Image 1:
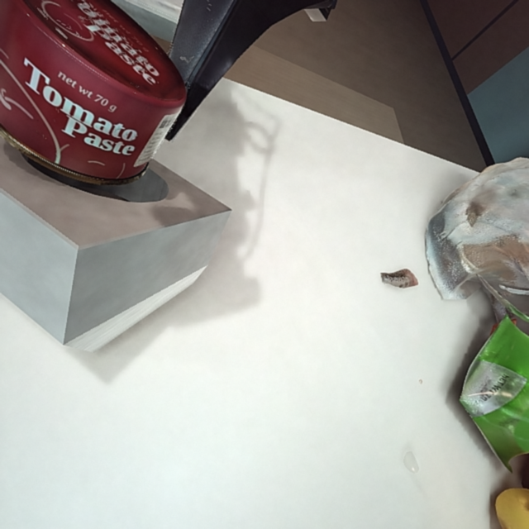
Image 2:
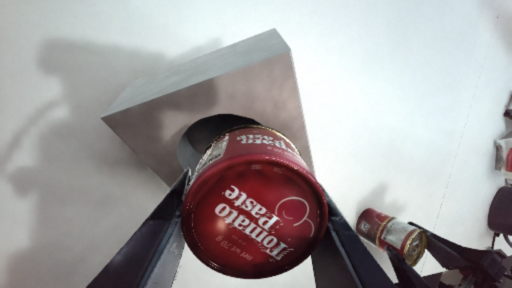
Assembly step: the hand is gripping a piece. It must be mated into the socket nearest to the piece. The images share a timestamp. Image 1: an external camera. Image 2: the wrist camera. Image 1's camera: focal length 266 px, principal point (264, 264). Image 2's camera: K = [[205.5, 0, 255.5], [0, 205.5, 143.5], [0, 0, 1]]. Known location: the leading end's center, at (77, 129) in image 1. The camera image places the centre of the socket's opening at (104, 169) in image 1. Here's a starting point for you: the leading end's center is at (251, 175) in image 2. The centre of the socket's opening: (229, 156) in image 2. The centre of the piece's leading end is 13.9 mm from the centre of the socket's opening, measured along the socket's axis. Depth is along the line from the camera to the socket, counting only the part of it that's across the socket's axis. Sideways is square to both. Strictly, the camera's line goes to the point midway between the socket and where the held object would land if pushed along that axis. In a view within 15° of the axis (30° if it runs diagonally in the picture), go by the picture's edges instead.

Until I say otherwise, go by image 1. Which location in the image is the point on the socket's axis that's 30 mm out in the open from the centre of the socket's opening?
(116, 98)
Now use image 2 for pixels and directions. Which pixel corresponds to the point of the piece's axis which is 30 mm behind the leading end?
(254, 210)
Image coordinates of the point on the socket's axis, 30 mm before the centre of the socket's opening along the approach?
(229, 202)
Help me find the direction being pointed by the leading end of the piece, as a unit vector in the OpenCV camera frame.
[-0.05, -0.30, 0.95]
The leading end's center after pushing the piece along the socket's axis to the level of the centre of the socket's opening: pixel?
(249, 156)
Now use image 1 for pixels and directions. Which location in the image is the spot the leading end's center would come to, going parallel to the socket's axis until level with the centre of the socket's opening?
(73, 163)
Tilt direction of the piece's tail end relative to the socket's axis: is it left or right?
Right
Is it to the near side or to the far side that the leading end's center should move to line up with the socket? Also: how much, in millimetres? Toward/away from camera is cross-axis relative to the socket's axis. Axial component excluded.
Far side, 3.5 mm
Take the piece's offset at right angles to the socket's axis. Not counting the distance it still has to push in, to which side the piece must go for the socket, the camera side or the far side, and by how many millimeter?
To the far side, 3.5 mm.
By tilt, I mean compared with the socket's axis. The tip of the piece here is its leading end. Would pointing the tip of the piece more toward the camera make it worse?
No
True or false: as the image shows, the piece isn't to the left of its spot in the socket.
False
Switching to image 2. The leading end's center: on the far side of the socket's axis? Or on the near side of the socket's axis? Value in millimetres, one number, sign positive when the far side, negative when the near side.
0.8
